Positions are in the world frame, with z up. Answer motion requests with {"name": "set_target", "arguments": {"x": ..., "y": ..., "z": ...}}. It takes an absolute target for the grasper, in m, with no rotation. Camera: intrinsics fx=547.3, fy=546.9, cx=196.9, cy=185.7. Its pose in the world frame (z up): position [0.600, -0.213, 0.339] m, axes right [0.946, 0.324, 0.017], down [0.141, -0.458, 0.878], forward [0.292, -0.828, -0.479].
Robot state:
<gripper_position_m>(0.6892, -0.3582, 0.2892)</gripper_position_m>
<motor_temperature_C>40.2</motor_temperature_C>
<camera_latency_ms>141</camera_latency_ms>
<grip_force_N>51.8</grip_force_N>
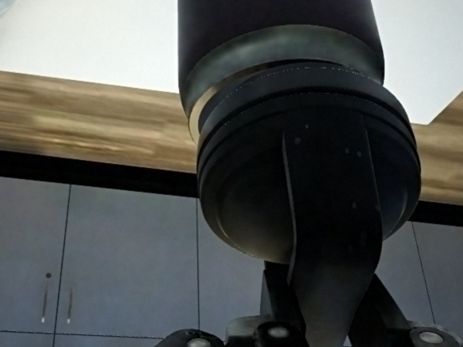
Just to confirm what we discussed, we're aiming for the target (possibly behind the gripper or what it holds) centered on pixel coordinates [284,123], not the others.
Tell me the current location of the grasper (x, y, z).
(0.6892, -0.3582, 0.2892)
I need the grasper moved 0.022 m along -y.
{"name": "set_target", "arguments": {"x": 0.6892, "y": -0.3802, "z": 0.2892}}
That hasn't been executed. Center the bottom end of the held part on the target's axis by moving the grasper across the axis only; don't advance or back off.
{"name": "set_target", "arguments": {"x": 0.6890, "y": -0.3680, "z": 0.2892}}
